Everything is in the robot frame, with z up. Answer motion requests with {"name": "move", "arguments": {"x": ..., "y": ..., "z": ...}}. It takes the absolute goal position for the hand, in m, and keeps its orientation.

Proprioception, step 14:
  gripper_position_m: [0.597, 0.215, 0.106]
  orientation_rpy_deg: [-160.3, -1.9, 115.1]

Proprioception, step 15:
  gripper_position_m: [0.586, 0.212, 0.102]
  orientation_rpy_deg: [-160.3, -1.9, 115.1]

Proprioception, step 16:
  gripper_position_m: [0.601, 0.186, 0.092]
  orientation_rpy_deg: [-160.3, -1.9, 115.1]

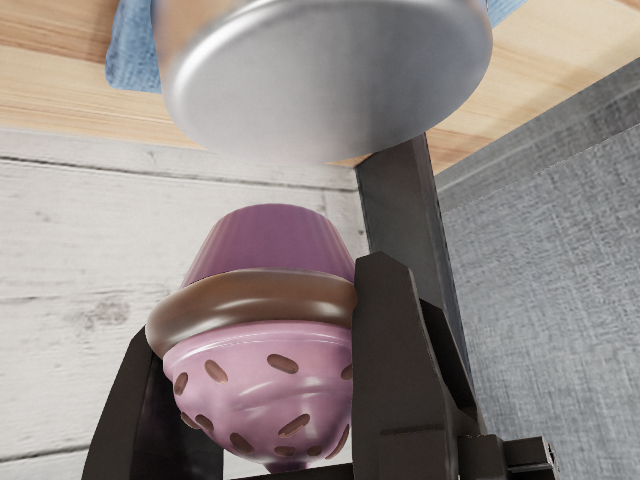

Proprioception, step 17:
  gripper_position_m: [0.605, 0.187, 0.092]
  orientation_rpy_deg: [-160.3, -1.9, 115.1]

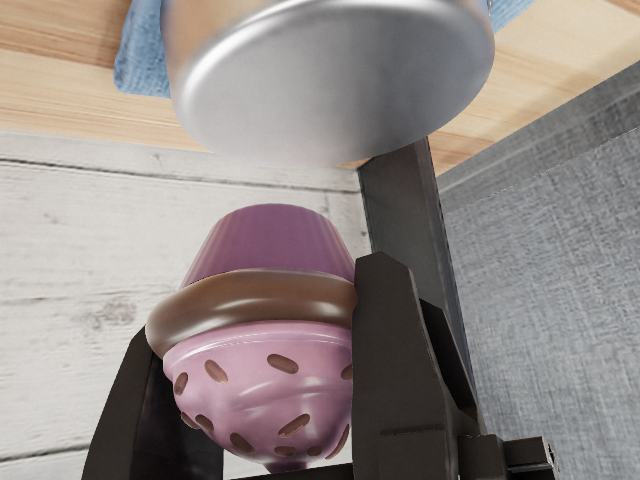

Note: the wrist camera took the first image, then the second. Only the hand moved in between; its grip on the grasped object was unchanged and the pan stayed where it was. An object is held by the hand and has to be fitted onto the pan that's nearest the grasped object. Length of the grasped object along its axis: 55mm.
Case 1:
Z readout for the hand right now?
0.092

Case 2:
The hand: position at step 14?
[0.597, 0.215, 0.106]
